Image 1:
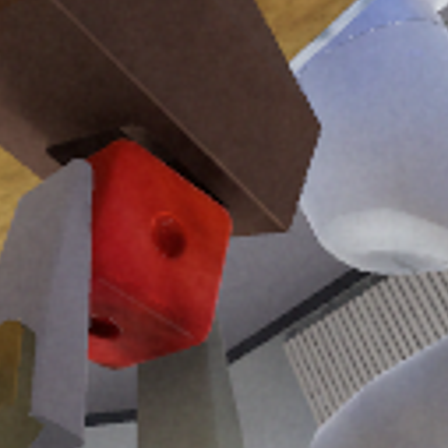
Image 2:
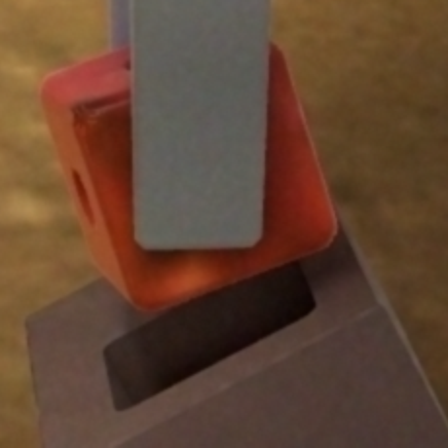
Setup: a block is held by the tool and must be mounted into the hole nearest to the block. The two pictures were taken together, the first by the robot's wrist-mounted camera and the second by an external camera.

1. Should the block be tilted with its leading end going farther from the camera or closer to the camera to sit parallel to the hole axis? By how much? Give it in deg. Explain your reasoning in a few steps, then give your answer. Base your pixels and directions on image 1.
If it were straight, the block would be seen about 63° from end-on
It's seen about 55° from end-on
Its tail end leans 63 - 55 = 8° closer to the camera, so its leading end points farther from the camera
Answer: closer, 8 degrees

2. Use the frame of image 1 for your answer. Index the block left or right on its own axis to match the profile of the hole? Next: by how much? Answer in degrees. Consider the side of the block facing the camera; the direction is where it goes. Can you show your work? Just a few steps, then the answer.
Across its leading end, its midline runs from (79, 159) to (187, 235)
Matched to the hole, that would run from (87, 155) to (179, 238)
So it's rolled about 9° left
Answer: right, 9 degrees

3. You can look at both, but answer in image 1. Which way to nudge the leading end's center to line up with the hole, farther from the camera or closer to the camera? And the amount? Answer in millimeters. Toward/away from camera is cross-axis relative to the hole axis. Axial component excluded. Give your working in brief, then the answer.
Image 1: leading end at (135, 199), hole at (135, 179)
Image 2: leading end at (218, 260), hole at (206, 328)
Let g be the gap along the axis, d the offset away from image 1's camera, and s the offset to the right in image 1
s ≈ 1.8 mm
In image 1 it looks 4.0 mm out along the axis: 0.88 g + 0.47 d = 4.0
In image 2 it looks 6.7 mm across the axis (right is positive): -0.84 d + 0.54 s = 6.7
Solving: g = 8.2 mm, d = -6.8 mm
Answer: farther, 6.8 mm

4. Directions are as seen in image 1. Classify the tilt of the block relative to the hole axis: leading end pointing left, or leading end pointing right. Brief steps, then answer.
Leading end at (135, 199)
30 mm back along its center line: (103, 312)
If it were straight, that would be at (88, 315)
The difference has a component of 12.8 px right
At about 4.76 px/mm, that's 12.8 / 4.76 = 2.7 mm
Its tail end leans asin(2.7 / 30) = 5° that way, so its leading end points left
Answer: left
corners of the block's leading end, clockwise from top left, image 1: (38, 186), (126, 129), (237, 212), (143, 255)
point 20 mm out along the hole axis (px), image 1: (106, 251)
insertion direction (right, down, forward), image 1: [0.33, -0.85, 0.40]
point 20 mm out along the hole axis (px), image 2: (147, 219)
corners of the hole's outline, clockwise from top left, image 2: (101, 346), (292, 246), (318, 309), (115, 415)
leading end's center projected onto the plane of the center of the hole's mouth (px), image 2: (242, 304)
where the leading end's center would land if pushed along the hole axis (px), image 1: (147, 169)
